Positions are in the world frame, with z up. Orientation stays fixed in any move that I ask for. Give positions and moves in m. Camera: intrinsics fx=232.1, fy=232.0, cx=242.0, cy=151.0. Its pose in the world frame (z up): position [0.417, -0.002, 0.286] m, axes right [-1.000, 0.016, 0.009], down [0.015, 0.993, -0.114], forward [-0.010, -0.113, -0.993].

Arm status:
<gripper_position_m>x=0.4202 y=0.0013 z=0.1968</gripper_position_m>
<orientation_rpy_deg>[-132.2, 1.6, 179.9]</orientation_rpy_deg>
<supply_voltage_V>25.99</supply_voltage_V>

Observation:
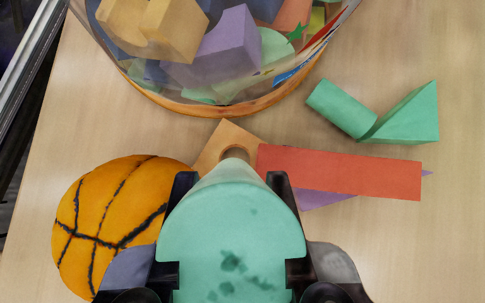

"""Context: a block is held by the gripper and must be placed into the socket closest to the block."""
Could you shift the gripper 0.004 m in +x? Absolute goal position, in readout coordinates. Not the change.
x=0.4242 y=0.0013 z=0.1968
